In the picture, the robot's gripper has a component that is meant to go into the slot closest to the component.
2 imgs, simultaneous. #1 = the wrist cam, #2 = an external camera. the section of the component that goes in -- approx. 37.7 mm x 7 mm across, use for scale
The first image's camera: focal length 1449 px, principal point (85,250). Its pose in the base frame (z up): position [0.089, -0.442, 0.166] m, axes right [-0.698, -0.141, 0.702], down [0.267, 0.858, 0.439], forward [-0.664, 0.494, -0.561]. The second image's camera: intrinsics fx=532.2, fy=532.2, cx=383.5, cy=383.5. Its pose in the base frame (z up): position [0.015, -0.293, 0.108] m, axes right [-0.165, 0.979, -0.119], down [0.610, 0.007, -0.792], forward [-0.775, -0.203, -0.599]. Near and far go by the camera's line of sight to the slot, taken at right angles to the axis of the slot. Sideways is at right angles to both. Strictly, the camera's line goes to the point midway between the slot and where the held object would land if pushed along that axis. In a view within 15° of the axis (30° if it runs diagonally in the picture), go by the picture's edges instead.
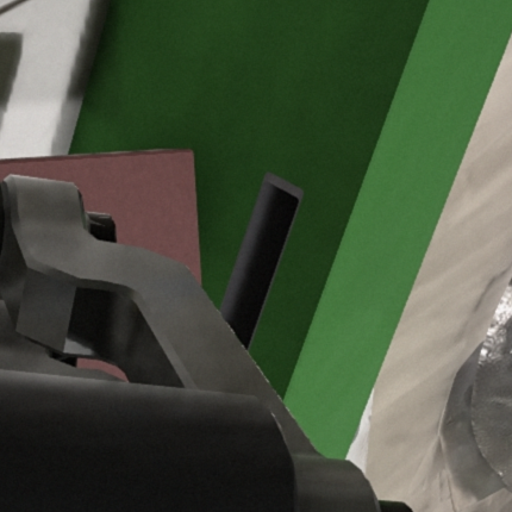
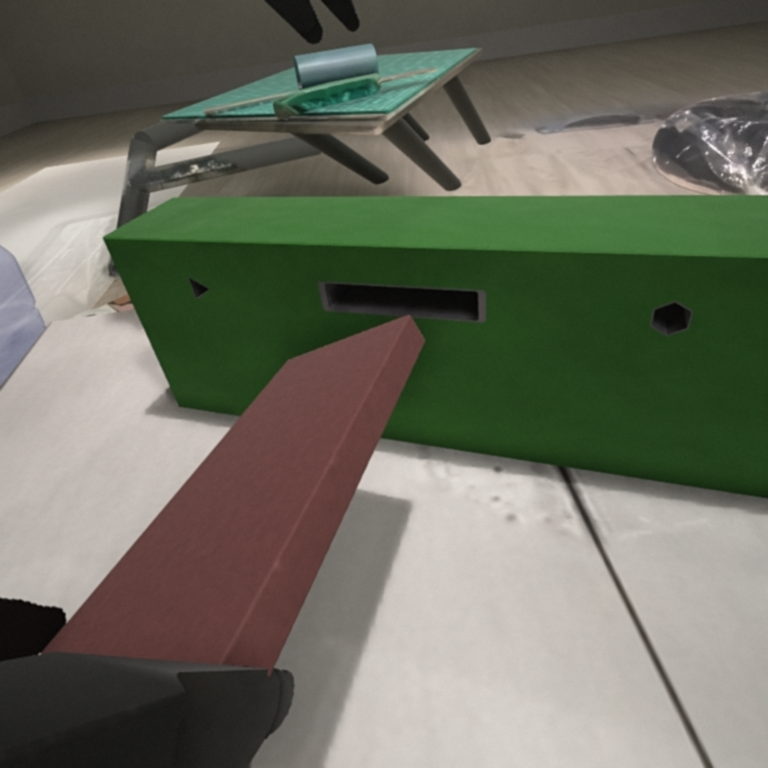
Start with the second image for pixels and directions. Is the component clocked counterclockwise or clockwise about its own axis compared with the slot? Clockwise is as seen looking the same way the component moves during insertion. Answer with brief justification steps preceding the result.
Across its leading end, its midline runs from (344,337) to (360,362)
Matched to the slot, that would run from (350,337) to (354,362)
So it's rolled about 25° counterclockwise
Answer: counterclockwise
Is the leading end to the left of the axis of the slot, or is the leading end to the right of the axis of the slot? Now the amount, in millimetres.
2.8 mm left
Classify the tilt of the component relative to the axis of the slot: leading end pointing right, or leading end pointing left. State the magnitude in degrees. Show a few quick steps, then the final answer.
Leading end at (352,350)
50 mm back along its center line: (234,524)
If it were straight, that would be at (234,525)
The difference has a component of 0.7 px left
At about 6.38 px/mm, that's 0.7 / 6.38 = 0.1 mm
Its back end leans asin(0.1 / 50) = 0° that way
Answer: 0°
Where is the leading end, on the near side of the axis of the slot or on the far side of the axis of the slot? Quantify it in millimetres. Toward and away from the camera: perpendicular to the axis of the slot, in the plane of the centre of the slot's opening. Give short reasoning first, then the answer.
The second image: leading end at (352,350), slot at (398,301)
The first image: leading end at (184,257), slot at (248,289)
Let g be the gap along the axis, d the offset away from the second image's camera, and s the offset to the right in the second image
s ≈ -2.8 mm
In the second image it looks 14.8 mm out along the axis: 0.57 g + 0.82 d + 0.02 s = 14.8
In the first image it looks -7.6 mm across the axis (down is positive): -0.96 d + 0.29 s = -7.6
Solving: g = 15.9 mm, d = 7.1 mm
Answer: 7.1 mm to the far side
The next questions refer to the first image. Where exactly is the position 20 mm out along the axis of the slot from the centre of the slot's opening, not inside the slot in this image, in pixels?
(177,306)
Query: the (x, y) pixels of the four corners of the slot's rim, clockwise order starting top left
(264,180), (300,198), (231,394), (199,373)
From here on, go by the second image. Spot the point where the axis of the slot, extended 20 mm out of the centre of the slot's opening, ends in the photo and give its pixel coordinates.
(369,347)
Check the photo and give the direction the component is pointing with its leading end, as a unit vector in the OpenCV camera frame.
[0.33, -0.60, 0.73]
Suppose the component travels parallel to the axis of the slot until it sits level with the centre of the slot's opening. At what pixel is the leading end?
(376,314)
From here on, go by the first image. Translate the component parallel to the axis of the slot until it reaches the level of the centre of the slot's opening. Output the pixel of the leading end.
(240,245)
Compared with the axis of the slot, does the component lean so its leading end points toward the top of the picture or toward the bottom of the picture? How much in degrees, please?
0°
